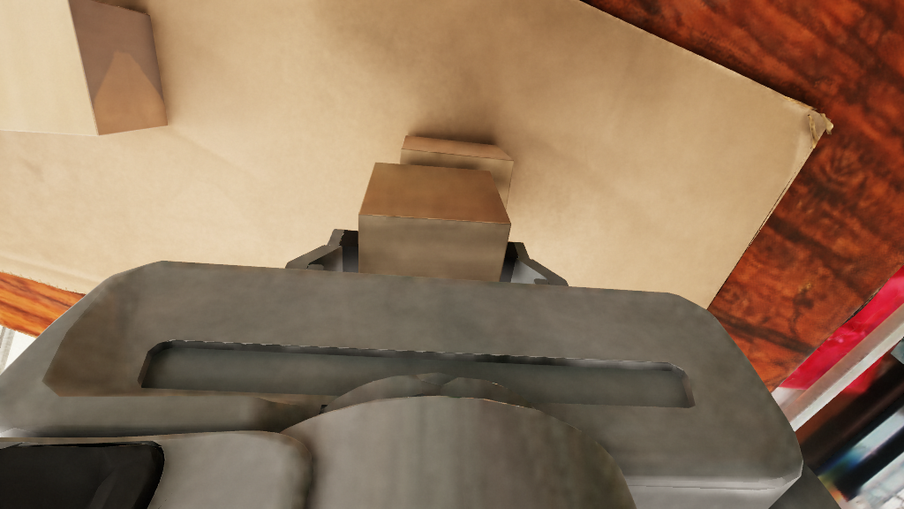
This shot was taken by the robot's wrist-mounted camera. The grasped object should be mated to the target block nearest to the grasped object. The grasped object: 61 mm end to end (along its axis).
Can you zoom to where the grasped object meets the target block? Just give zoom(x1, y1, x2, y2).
zoom(300, 30, 580, 310)
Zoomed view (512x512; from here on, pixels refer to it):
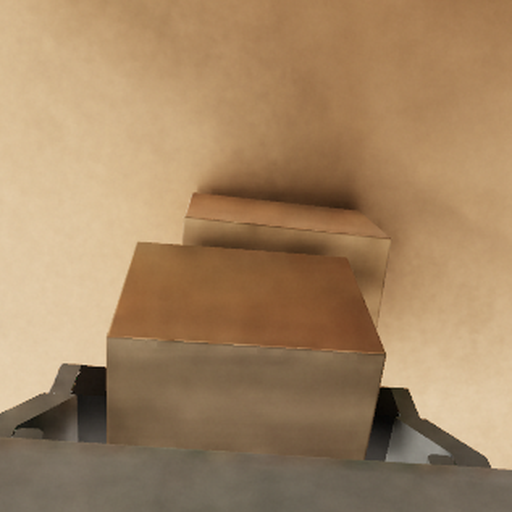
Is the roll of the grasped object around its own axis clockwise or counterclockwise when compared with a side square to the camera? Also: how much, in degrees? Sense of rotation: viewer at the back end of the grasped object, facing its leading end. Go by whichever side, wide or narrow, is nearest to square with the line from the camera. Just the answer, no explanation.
clockwise, 6°
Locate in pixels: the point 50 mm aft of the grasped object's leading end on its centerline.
[237, 438]
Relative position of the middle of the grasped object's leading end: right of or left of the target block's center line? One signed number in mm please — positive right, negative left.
-13.5
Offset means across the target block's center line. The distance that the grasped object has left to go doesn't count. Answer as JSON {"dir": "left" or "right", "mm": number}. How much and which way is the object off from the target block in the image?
{"dir": "left", "mm": 13.5}
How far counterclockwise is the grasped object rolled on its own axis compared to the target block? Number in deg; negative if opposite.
1
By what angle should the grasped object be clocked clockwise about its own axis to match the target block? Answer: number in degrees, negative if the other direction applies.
1
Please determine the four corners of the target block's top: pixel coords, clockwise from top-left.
[182, 215], [393, 237], [362, 424], [170, 408]
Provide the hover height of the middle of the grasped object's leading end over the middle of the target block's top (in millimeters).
5.5 mm
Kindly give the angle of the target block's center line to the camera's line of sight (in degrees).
16°
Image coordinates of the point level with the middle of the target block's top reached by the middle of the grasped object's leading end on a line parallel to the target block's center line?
[234, 340]
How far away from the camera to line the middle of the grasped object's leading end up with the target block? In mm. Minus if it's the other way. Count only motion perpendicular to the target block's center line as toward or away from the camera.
-2.5
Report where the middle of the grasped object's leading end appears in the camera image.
[234, 345]
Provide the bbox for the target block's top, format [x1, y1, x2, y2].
[170, 215, 393, 424]
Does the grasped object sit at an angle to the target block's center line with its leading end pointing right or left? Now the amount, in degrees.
right, 1°
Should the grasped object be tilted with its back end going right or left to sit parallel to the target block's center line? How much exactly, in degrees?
right, 1°
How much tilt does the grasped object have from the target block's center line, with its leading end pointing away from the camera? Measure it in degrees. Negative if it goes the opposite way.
-9
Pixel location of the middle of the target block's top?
[278, 325]
